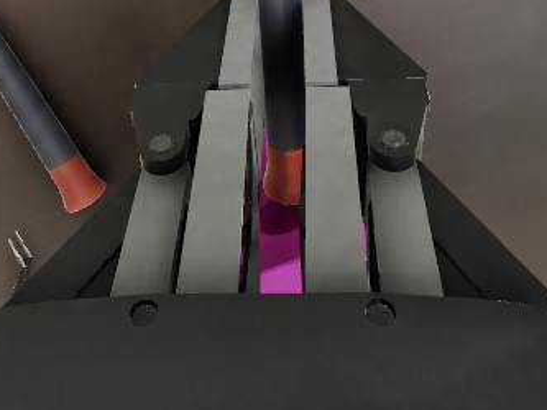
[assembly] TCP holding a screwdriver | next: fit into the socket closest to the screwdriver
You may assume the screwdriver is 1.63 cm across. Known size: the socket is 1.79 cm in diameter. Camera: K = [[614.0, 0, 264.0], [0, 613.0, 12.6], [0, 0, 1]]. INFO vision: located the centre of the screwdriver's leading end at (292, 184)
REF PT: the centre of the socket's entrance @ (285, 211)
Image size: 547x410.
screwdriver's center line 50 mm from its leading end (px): (282, 32)
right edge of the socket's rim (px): (315, 196)
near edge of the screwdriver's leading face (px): (300, 205)
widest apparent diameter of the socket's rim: 66 px
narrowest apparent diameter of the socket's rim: 38 px
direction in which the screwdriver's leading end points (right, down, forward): [0.07, 0.86, 0.50]
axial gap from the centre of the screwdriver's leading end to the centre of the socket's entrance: 3 mm
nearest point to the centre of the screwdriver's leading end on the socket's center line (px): (281, 202)
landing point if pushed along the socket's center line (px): (296, 193)

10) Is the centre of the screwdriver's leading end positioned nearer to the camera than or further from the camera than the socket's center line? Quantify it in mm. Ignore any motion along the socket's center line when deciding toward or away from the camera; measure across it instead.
further, 6 mm

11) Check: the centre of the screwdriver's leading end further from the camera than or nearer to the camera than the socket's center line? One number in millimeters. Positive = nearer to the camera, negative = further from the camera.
-6

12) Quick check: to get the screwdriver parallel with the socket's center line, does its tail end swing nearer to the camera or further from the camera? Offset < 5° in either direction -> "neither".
further

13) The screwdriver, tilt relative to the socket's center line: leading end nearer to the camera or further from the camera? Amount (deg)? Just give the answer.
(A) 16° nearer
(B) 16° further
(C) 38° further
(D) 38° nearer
B

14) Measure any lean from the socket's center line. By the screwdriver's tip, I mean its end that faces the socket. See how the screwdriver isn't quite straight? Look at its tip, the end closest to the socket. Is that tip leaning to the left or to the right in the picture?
Left

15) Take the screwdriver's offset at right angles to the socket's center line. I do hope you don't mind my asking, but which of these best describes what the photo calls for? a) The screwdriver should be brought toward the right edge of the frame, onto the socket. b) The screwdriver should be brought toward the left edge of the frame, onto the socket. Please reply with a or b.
b

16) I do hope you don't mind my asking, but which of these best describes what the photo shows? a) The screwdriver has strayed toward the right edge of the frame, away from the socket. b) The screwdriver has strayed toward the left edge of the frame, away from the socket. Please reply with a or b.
a
